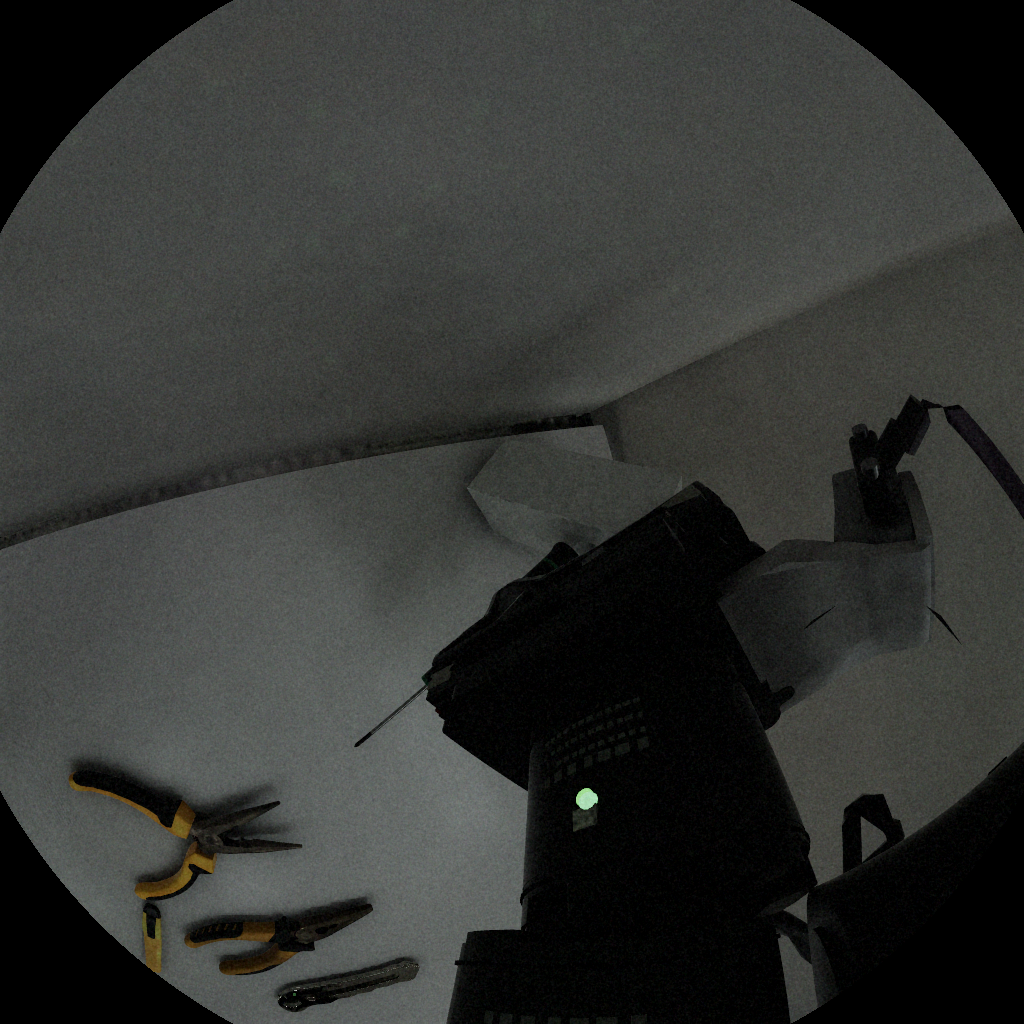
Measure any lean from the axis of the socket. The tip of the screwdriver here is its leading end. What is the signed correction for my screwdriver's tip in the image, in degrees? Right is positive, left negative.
-14.0°
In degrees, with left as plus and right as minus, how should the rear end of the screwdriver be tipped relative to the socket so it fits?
-14.0°
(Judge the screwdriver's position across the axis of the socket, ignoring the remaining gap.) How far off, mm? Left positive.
11.0 mm
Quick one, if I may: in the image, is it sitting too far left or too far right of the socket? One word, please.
left
